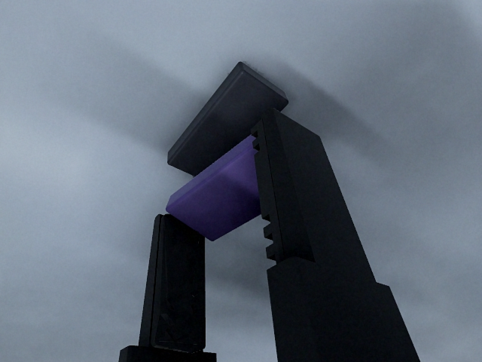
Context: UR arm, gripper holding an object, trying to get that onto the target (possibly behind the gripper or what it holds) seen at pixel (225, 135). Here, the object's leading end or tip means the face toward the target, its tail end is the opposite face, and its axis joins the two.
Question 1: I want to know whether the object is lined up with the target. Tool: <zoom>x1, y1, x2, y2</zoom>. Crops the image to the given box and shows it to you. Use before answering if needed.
<zoom>120, 0, 390, 270</zoom>
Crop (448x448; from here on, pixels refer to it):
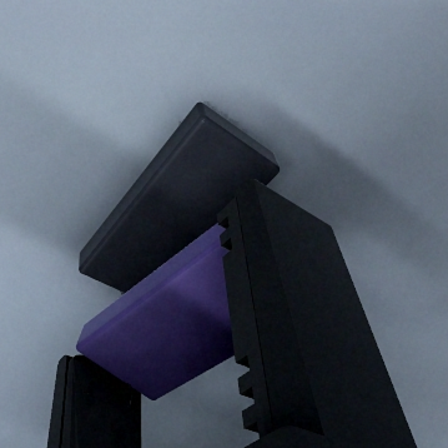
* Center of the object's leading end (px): [197, 300]
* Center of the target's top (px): [174, 224]
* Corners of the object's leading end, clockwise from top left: [82, 323], [250, 194], [332, 273], [159, 376]
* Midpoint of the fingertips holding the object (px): [176, 305]
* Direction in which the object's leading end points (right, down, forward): [0.12, -0.68, 0.72]
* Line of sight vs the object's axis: 44°
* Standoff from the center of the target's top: 21.0 mm
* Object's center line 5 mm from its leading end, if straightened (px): [201, 321]
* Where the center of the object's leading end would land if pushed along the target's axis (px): [185, 227]

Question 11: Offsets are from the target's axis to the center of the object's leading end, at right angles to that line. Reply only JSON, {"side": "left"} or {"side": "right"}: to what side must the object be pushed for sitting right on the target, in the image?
{"side": "left"}

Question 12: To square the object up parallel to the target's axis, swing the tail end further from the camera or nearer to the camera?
Further

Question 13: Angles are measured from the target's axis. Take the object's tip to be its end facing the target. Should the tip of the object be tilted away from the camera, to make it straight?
No

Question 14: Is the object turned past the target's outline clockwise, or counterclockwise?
clockwise

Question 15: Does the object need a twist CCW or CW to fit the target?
It needs a 6° twist CCW.

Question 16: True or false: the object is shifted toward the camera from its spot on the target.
False

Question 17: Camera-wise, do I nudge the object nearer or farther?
nearer

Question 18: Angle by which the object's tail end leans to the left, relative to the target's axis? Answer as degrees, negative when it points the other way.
14

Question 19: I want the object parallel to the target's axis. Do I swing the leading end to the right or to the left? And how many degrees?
14° left

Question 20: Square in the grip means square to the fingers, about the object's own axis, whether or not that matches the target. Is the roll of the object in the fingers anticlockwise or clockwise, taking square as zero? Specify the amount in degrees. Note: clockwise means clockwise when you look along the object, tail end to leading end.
6° clockwise
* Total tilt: 14°
